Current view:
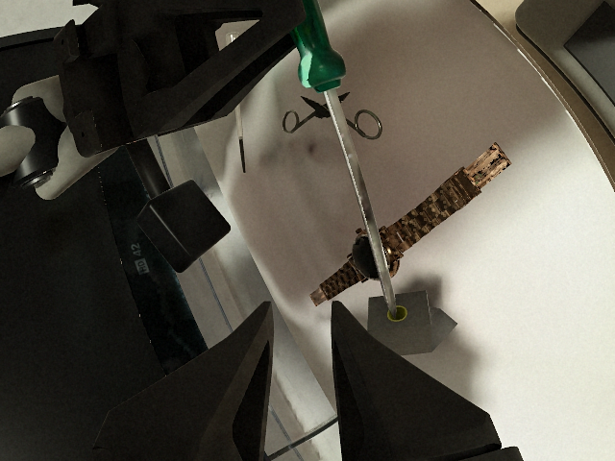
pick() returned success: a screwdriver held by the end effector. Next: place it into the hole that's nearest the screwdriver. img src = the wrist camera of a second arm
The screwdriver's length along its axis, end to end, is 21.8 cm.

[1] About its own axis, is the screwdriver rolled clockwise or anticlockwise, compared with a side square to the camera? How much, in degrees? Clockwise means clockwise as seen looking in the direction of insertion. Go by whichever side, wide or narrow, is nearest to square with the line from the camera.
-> Hard to tell from this view: probably between 2° clockwise and 30° anticlockwise. I'd look again from closer, or from another side.

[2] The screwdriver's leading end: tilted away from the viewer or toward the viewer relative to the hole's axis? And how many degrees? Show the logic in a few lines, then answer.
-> If it were straight, the screwdriver would be seen about 39° from end-on
It's seen about 49° from end-on
Its back end leans 49 - 39 = 10° away from the viewer, so its leading end points toward the viewer
Answer: toward, 10°

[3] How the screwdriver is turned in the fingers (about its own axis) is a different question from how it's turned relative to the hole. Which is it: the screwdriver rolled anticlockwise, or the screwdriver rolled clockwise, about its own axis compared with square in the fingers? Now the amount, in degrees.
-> Unclear from this view: somewhere between 9° clockwise and 23° anticlockwise. A closer look or another angle would help.

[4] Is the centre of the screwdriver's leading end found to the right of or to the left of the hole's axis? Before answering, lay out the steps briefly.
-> Leading end at (394,318), hole at (397,313)
Gap along the axis ≈ 0.7 mm
Pushed straight in, it lands at (394,319)
Its miss has a component of 3.2 px to the left
Scale that way ≈ 1.82 px/mm
Offset = 3.2 / 1.82 = 1.8 mm
Answer: left

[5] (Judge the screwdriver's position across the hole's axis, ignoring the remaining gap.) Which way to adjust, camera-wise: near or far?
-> Far.

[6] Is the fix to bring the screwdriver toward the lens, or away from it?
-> Away from the lens, 3.8 mm.

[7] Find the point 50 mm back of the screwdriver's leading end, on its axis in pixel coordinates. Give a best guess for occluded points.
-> (374,238)

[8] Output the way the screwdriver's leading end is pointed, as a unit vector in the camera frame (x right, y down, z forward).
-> [0.32, 0.88, 0.35]

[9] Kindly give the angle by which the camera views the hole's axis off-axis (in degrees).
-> 40°

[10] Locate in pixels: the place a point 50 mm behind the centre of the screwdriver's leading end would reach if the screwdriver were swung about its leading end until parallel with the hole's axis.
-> (381,246)
